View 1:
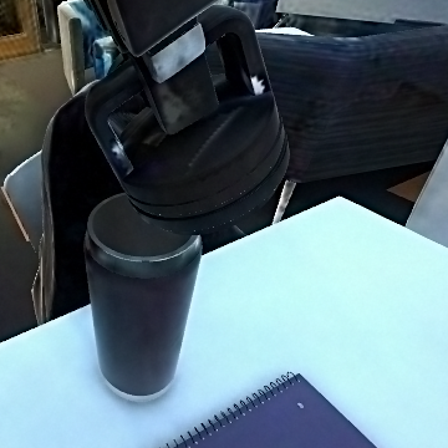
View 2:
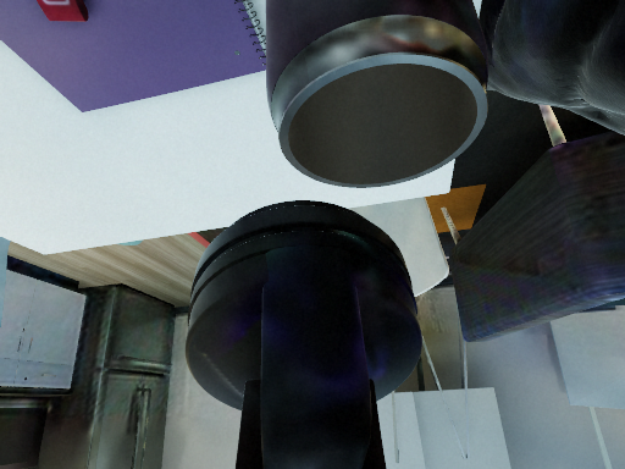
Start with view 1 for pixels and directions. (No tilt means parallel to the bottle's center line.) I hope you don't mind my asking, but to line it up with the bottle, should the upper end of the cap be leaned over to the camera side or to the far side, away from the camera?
Far side
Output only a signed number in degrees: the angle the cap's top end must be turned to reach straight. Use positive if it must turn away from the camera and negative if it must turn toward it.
12
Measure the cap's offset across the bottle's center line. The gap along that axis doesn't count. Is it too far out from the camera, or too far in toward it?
Too far in toward the camera, 19.2 mm.
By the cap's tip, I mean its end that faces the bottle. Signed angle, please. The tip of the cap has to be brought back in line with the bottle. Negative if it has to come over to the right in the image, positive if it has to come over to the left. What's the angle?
24°
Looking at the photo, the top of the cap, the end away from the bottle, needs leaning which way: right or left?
right
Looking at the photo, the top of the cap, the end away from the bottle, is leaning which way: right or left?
left
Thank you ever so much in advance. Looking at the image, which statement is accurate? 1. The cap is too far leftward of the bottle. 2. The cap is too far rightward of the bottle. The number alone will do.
2
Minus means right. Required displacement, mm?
34.4 mm
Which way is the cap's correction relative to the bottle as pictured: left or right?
Left
